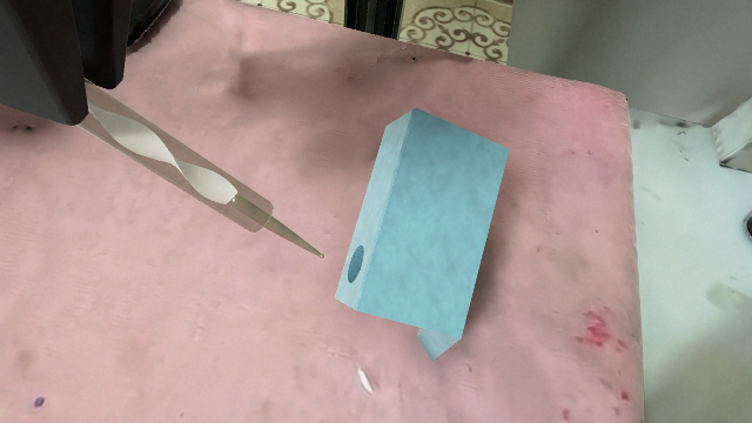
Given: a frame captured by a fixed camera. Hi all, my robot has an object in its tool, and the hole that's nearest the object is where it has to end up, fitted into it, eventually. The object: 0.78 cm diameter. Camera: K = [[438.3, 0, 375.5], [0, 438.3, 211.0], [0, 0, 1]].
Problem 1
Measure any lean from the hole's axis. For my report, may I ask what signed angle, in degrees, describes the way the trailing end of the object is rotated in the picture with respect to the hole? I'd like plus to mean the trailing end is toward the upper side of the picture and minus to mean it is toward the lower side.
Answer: +15°

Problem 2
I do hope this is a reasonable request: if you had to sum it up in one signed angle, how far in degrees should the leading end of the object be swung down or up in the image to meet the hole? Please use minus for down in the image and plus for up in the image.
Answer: +15°

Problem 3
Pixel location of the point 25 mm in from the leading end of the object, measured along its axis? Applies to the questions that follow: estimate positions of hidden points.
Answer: [231, 197]

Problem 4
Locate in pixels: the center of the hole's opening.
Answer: [355, 263]

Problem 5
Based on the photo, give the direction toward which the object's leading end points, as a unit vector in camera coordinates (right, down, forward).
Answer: [0.72, 0.54, 0.43]

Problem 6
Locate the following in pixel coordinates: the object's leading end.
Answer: [323, 257]

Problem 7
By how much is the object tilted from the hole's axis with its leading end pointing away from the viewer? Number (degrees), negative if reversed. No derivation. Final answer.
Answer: 11

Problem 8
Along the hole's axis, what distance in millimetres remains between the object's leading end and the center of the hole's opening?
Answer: 8 mm

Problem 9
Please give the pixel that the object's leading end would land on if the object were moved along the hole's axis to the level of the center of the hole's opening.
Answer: [355, 266]

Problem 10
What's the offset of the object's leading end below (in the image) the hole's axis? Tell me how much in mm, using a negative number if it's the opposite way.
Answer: 1

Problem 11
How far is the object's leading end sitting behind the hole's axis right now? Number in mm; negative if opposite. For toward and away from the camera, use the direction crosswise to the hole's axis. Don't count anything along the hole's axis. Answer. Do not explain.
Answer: 0

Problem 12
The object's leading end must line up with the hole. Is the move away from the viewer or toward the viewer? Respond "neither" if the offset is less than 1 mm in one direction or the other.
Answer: neither

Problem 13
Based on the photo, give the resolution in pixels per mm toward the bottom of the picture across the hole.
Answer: 4.2

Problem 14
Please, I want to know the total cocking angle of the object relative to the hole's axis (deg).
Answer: 18
